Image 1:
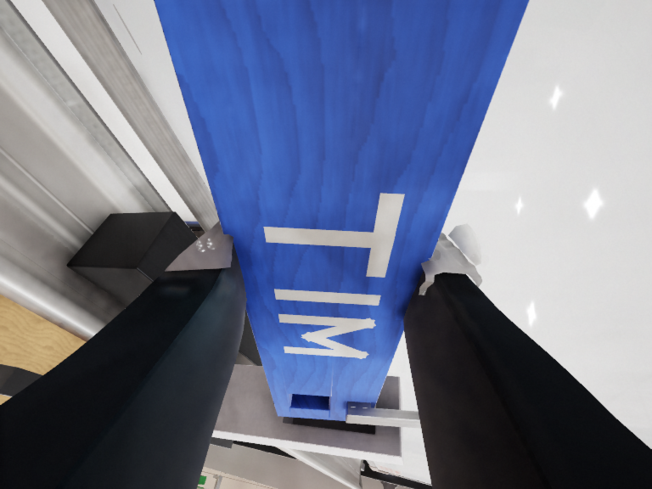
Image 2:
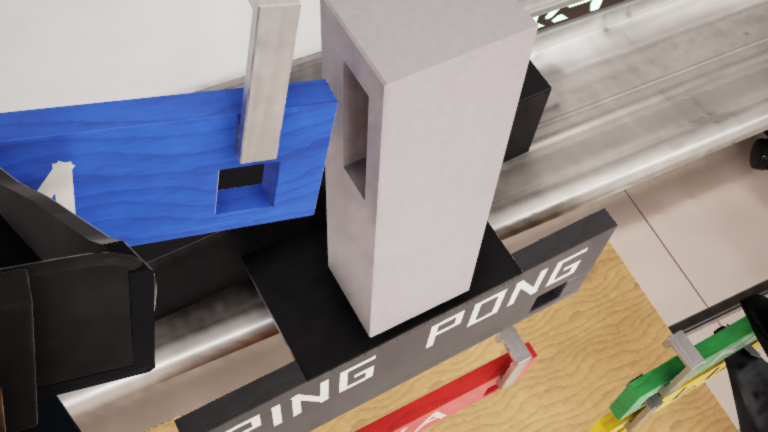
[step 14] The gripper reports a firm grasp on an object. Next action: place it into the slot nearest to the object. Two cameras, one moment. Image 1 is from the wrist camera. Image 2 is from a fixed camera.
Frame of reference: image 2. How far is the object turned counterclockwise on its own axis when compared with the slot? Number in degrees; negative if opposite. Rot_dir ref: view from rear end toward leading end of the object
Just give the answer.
5
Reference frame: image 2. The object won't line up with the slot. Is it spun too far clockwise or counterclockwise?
It's spun 5° too far counterclockwise.
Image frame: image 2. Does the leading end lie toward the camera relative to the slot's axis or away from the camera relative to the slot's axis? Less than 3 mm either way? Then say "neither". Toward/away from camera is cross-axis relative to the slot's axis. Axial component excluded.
neither
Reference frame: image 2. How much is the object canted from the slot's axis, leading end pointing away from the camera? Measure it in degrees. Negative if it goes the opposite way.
6
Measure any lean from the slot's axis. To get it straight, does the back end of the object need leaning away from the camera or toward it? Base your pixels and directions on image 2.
Away from the camera
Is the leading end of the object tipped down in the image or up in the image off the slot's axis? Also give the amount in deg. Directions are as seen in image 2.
13° down
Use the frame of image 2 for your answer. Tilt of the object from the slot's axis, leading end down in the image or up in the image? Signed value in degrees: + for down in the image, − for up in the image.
13
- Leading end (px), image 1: (323, 408)
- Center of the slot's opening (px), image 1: (328, 412)
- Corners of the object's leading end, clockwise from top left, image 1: (280, 394), (368, 401), (369, 423), (277, 416)
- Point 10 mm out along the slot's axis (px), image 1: (323, 407)
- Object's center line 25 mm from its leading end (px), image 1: (324, 383)
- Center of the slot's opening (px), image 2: (354, 135)
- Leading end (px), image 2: (319, 150)
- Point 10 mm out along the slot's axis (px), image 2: (316, 150)
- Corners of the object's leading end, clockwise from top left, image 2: (325, 77), (339, 102), (314, 215), (303, 192)
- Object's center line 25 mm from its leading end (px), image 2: (212, 165)
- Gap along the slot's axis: 9.2 mm
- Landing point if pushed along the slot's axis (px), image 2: (355, 136)
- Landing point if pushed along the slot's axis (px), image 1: (328, 413)
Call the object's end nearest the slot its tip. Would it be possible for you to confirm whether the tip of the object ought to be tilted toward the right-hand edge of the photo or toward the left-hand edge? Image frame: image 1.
It ought to be tilted toward the right-hand edge.
